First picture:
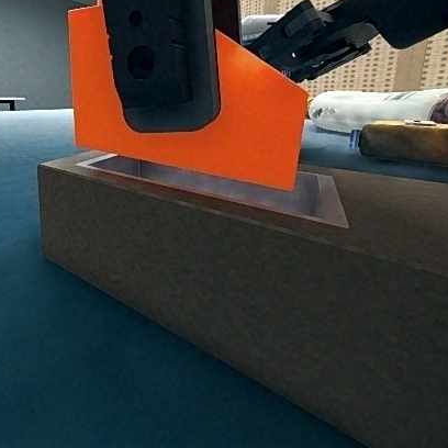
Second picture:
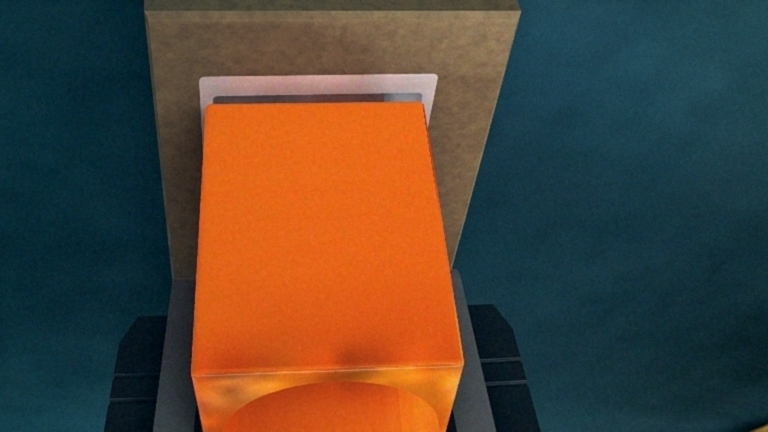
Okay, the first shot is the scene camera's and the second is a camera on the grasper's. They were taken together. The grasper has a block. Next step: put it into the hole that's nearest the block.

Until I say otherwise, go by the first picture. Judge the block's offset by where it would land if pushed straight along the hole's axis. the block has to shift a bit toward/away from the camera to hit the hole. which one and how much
toward, 2.1 mm
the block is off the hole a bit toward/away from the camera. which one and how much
away, 2.1 mm
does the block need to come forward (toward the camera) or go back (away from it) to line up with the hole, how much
forward, 2.1 mm
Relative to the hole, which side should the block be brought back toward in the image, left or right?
Right
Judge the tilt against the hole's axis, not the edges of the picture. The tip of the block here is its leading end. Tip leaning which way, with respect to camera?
Away from the camera.
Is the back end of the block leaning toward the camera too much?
Yes
